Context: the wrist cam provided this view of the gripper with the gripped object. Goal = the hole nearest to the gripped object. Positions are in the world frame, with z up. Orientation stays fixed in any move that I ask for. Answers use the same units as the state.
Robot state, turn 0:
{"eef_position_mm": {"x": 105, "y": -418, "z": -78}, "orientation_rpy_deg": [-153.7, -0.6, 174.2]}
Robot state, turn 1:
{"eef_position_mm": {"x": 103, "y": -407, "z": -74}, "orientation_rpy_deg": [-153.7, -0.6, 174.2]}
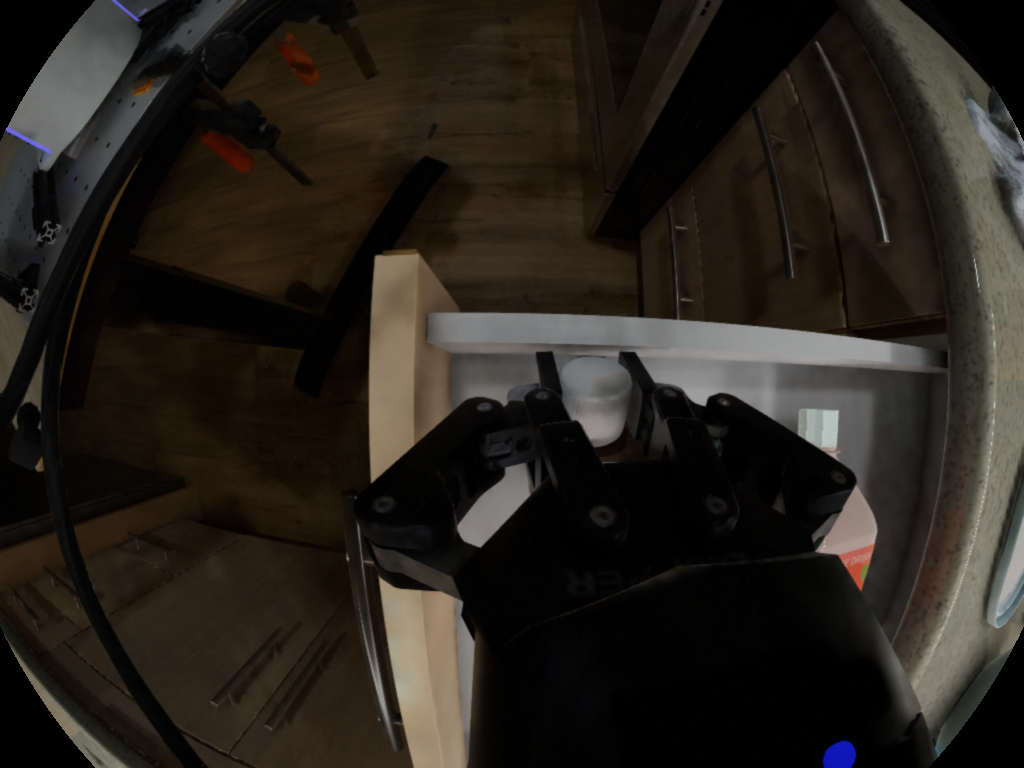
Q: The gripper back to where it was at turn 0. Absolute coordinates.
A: {"x": 105, "y": -418, "z": -78}
